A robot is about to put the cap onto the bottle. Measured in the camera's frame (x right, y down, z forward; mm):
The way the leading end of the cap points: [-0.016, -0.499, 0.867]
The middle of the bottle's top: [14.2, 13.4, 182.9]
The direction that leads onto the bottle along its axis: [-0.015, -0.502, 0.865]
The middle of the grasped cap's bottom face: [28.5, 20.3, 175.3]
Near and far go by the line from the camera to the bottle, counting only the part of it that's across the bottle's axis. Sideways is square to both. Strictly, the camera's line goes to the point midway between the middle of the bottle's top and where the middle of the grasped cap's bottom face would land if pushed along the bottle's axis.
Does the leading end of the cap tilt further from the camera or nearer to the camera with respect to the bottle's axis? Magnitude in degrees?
0°

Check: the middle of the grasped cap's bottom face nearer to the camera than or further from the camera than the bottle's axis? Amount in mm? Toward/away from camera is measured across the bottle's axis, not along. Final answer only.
5.1 mm further

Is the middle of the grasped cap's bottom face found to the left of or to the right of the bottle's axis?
right
